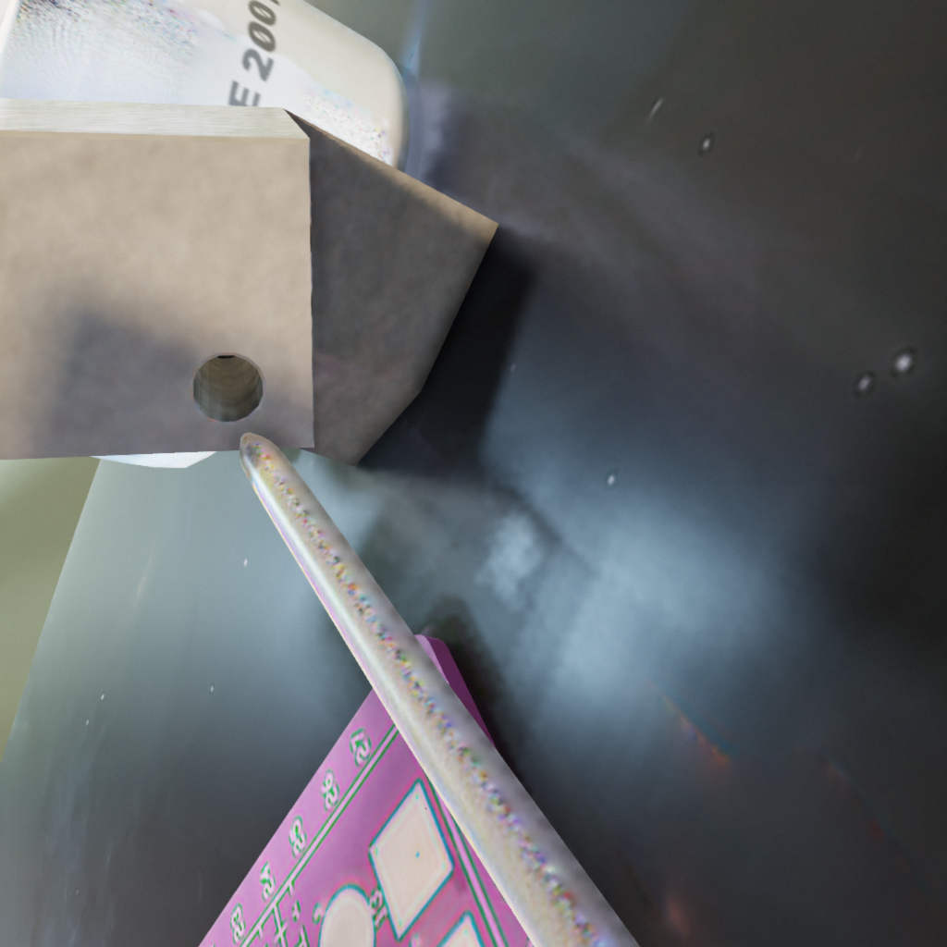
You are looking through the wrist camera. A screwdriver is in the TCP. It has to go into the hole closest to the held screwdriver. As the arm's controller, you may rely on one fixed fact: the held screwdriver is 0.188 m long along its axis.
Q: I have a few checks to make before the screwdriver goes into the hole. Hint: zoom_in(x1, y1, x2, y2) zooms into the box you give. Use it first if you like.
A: zoom_in(110, 310, 480, 680)
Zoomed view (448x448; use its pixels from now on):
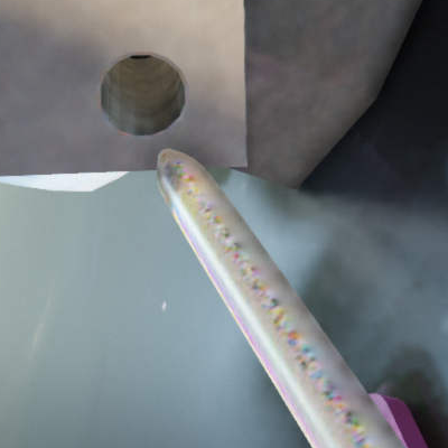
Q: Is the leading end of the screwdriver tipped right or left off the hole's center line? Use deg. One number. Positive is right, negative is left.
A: -15
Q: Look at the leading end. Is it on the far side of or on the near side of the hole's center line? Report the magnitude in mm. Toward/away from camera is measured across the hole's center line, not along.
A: Near side, 1 mm
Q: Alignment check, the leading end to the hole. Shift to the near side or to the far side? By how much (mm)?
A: Far side, 1 mm
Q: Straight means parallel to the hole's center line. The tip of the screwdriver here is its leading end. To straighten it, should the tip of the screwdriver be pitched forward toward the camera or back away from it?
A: The tip should be pitched back away from the camera.
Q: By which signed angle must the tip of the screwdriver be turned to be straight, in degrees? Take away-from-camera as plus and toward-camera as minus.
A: +11°
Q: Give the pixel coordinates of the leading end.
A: [165, 153]
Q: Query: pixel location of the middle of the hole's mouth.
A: [142, 95]
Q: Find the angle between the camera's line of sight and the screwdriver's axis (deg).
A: 35 degrees
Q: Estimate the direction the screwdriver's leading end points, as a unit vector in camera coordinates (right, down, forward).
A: [-0.46, -0.51, 0.72]
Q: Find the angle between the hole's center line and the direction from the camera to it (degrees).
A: 18 degrees
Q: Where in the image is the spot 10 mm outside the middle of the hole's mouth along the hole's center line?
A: [144, 134]
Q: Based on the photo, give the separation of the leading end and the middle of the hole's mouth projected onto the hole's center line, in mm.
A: 16 mm
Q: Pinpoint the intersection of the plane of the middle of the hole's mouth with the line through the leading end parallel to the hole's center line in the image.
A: [159, 89]
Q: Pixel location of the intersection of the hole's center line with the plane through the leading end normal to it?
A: [145, 161]
